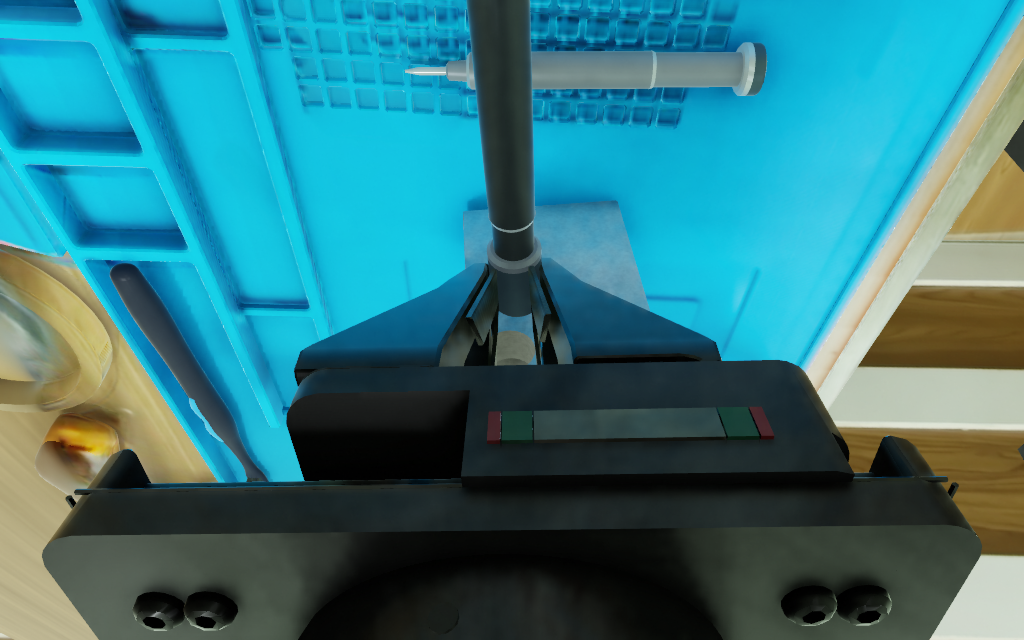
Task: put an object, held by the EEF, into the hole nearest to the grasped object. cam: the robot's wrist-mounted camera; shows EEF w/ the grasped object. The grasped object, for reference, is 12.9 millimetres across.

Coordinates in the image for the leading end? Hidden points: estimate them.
(517, 299)
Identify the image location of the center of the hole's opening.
(509, 350)
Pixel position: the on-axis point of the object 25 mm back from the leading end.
(512, 230)
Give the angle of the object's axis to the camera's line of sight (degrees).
39°
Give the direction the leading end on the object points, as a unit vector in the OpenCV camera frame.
[0.05, 0.60, 0.80]
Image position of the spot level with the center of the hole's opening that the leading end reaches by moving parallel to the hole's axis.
(518, 343)
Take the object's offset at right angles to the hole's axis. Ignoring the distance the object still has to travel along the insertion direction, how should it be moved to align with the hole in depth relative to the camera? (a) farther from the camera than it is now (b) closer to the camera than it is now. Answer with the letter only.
b
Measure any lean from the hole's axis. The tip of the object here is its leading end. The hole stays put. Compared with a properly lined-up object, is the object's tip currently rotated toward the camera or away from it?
The tip is rotated 5° away from the camera.
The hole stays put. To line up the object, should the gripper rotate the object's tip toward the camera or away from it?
Rotate the tip 5° toward the camera.
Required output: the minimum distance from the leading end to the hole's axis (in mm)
3.5 mm
